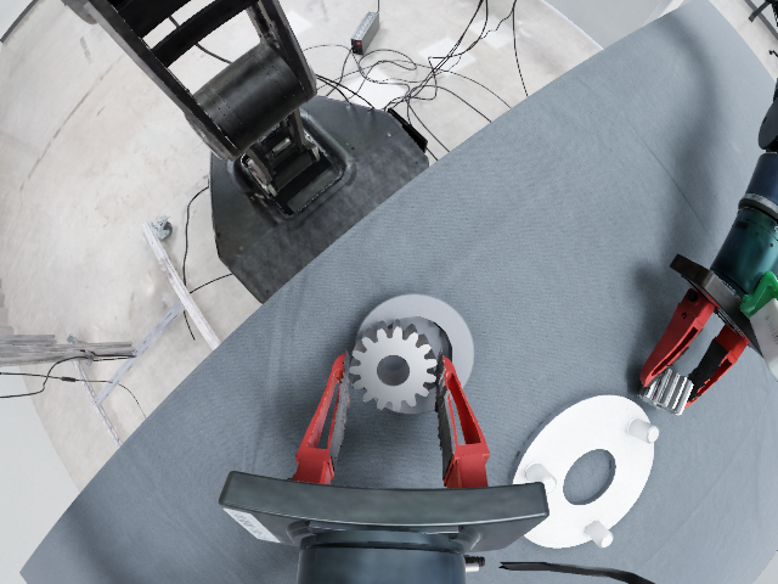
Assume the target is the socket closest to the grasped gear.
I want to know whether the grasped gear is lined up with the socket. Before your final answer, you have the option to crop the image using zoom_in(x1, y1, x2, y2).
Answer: zoom_in(270, 230, 490, 450)
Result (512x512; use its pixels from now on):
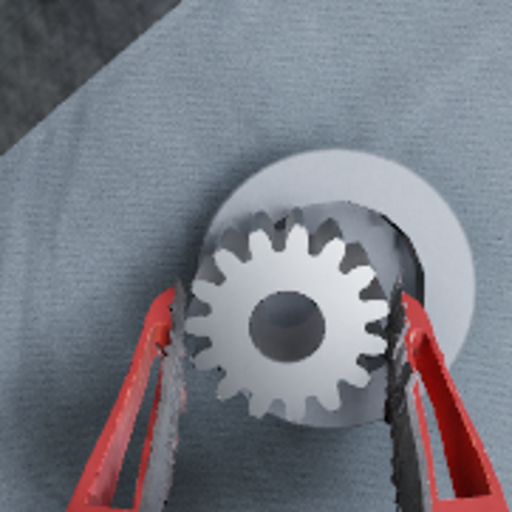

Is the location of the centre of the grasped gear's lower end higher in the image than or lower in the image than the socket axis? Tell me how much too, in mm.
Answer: 1 mm lower

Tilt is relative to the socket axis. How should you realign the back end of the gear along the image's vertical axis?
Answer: Tilt it up

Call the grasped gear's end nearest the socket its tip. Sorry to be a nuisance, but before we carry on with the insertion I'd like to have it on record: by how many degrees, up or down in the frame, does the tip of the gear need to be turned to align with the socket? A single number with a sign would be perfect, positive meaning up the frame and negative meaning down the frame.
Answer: -8°
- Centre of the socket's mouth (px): [335, 291]
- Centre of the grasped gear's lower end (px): [286, 296]
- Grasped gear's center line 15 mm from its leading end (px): [287, 313]
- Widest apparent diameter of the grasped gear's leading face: 180 px
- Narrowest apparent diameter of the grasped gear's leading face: 172 px
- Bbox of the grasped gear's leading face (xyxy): [196, 207, 376, 380]
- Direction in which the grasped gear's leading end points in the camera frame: [0.01, -0.06, 1.00]
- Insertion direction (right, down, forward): [0.02, 0.08, 1.00]

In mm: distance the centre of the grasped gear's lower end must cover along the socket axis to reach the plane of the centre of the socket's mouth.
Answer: Can't tell exactly from nearly end-on: probably 0 to 16 mm. A side view would settle it.
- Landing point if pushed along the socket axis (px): [286, 294]
